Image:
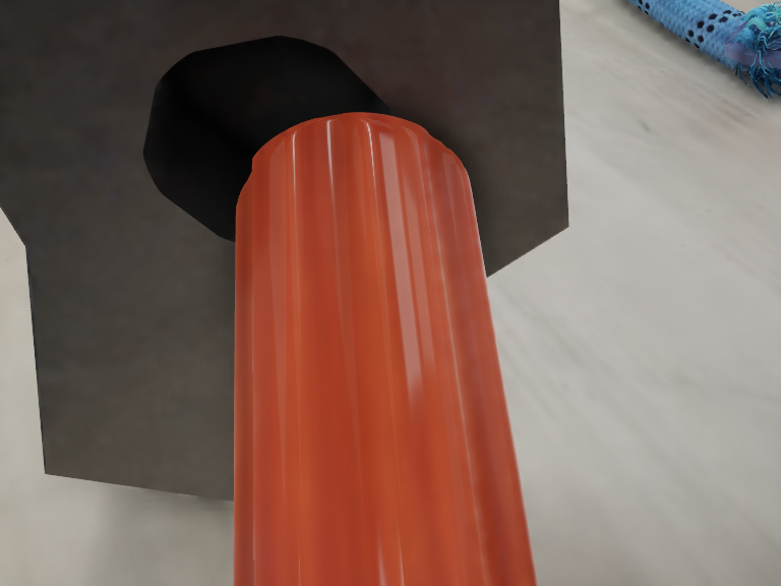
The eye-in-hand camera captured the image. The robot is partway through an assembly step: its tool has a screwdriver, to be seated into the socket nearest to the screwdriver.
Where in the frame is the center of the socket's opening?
(271, 152)
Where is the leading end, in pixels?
(351, 173)
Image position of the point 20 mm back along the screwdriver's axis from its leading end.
(362, 308)
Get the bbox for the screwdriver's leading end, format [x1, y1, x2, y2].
[249, 102, 451, 231]
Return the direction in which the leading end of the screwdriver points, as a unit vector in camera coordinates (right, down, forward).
[-0.09, -0.86, 0.51]
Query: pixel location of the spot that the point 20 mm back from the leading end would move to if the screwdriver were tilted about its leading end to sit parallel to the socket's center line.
(355, 278)
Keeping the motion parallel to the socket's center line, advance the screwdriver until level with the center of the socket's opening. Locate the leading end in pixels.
(350, 149)
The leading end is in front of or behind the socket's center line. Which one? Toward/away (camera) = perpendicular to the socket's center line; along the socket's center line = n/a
In front
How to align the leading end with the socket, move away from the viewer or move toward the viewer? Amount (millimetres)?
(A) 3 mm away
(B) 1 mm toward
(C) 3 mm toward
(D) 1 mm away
D
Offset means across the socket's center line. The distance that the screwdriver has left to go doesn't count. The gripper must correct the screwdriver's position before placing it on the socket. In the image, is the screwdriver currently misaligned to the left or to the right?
To the right
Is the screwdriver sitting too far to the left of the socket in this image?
No
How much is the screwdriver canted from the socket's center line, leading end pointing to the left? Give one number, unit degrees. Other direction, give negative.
3
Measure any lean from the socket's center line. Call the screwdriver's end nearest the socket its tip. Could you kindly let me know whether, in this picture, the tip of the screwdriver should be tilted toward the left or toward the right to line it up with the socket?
The tip should be tilted toward the right.
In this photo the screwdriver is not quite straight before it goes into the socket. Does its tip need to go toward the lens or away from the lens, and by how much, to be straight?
Away from the lens, 15°
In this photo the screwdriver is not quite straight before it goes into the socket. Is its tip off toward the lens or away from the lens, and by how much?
Toward the lens, 15°
